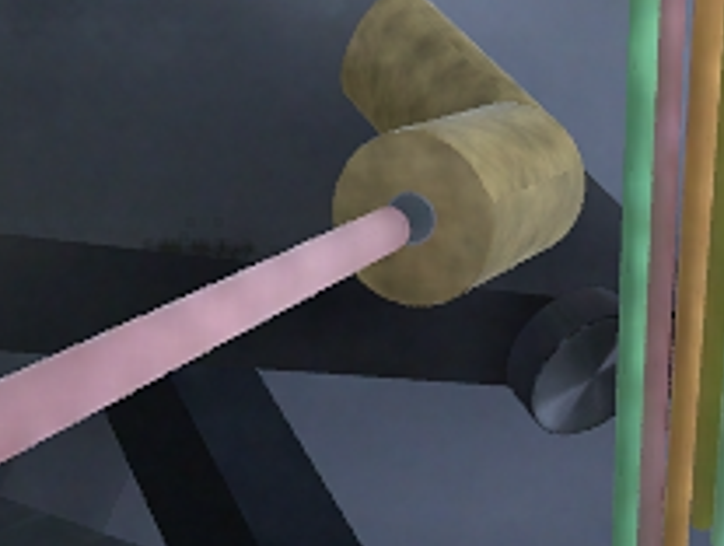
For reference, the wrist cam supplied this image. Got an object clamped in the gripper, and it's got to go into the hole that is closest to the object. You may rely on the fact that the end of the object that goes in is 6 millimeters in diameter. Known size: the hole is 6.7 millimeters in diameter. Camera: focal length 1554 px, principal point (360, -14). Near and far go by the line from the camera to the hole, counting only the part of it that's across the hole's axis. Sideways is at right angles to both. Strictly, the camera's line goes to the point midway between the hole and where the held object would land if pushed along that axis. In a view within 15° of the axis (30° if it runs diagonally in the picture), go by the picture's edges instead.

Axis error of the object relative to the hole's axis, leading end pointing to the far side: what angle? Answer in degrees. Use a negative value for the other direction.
5

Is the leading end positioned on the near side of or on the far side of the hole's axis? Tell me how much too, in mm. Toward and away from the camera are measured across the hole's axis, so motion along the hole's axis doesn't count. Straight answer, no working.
Far side, 3.2 mm

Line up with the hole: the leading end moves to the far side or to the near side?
Near side

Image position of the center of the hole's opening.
(410, 218)

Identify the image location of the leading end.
(389, 228)

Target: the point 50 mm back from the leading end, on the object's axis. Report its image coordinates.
(233, 305)

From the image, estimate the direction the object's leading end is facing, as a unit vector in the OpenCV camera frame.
[0.35, -0.02, 0.94]

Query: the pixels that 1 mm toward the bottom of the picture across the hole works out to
7.4

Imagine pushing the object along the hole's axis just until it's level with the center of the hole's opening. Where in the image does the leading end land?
(391, 227)

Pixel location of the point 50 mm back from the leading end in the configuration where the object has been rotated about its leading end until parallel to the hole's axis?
(193, 306)
